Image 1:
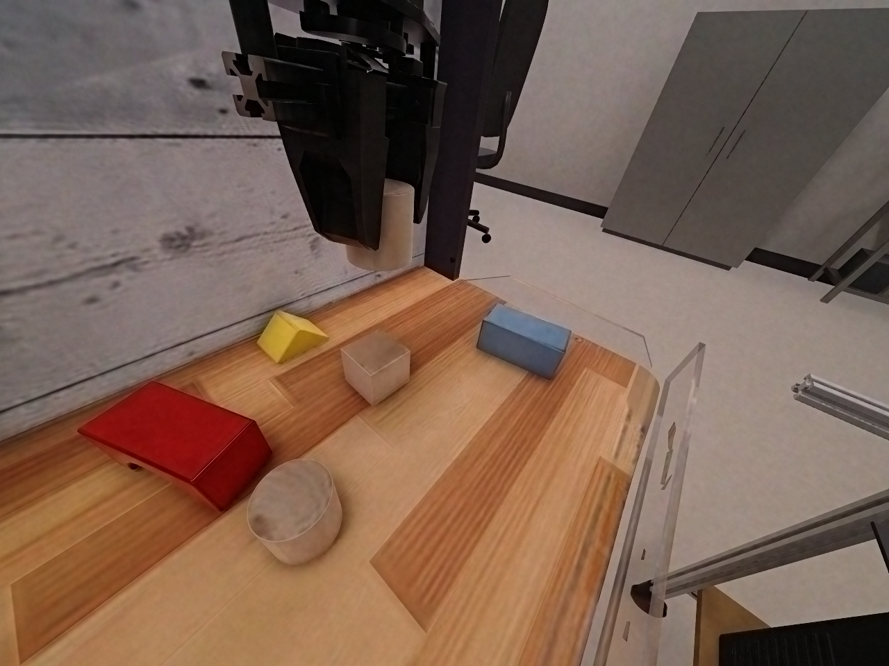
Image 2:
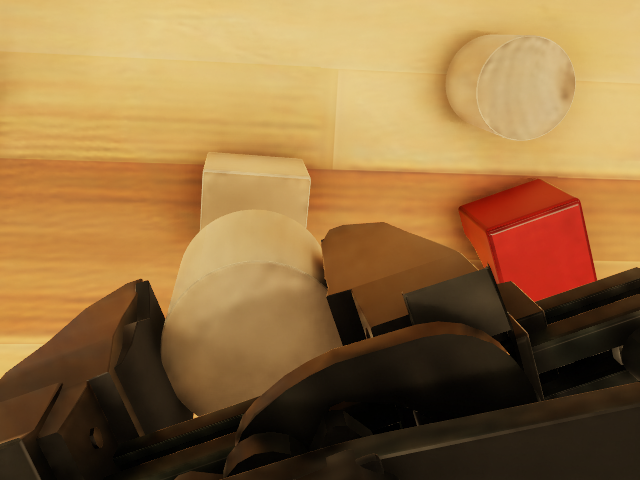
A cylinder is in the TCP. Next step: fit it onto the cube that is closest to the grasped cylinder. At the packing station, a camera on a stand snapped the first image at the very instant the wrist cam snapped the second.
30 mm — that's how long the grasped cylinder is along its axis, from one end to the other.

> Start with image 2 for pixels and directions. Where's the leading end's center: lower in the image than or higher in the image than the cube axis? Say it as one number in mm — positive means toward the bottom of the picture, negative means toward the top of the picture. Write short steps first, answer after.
Leading end at (254, 281), cube at (253, 225)
Gap along the axis ≈ 60.7 mm
Pushed straight on, it lands at (250, 205)
Its miss has a component of 20.1 px toward the top of the picture
Scale that way ≈ 3.46 px/mm
Offset = 20.1 / 3.46 = 5.8 mm
Answer: -5.8
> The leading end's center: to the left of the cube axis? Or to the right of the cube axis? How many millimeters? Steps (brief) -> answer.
Leading end at (254, 281), cube at (253, 225)
Gap along the axis ≈ 60.7 mm
Pushed straight on, it lands at (250, 205)
Its miss has a component of 2.6 px to the left
Scale that way ≈ 3.6 px/mm
Offset = 2.6 / 3.6 = 0.7 mm
Answer: Left, 0.7 mm
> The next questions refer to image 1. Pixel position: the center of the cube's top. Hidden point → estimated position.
(375, 348)
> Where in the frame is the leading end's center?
(380, 256)
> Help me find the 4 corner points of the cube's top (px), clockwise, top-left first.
(339, 347), (380, 326), (411, 350), (370, 375)
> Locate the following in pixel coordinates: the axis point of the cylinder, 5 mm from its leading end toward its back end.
(379, 246)
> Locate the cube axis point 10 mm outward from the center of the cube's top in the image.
(375, 336)
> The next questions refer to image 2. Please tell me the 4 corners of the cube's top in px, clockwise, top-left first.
(202, 169), (312, 177), (302, 277), (197, 271)
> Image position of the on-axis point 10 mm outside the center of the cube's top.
(254, 235)
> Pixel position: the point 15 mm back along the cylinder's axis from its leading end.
(255, 312)
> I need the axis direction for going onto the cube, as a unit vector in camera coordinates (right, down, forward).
[-0.11, -0.29, 0.95]
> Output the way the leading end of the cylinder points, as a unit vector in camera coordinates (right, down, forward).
[-0.10, -0.30, 0.95]
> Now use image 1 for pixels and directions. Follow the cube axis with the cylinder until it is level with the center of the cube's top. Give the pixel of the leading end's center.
(383, 352)
